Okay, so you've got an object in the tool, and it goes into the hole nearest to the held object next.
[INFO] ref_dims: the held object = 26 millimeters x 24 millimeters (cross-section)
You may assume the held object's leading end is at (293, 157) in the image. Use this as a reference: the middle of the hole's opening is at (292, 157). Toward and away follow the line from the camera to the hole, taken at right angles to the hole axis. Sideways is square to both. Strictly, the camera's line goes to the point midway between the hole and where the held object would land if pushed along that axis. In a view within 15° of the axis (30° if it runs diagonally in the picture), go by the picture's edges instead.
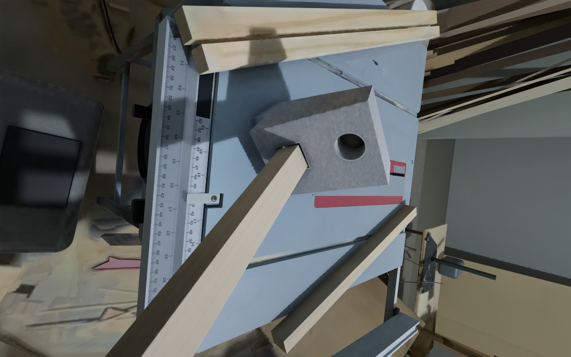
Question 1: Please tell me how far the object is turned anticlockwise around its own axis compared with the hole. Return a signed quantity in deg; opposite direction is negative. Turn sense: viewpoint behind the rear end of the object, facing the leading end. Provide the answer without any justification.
2

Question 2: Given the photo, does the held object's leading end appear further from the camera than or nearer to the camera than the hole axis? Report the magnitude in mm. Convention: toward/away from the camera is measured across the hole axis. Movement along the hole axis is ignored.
Nearer, 2.1 mm

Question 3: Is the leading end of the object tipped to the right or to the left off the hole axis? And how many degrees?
Right, 2 degrees

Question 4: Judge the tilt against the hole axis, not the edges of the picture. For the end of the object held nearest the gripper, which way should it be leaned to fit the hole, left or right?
right

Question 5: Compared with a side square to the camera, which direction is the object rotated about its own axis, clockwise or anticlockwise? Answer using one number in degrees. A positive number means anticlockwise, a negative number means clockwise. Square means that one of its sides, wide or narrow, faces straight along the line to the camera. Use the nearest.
-36
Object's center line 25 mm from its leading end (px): (284, 170)
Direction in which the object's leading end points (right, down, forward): [0.38, -0.56, 0.74]
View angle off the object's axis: 37 degrees
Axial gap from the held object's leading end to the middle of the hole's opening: 2.1 mm
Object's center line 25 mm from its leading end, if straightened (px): (284, 170)
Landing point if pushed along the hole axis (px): (293, 156)
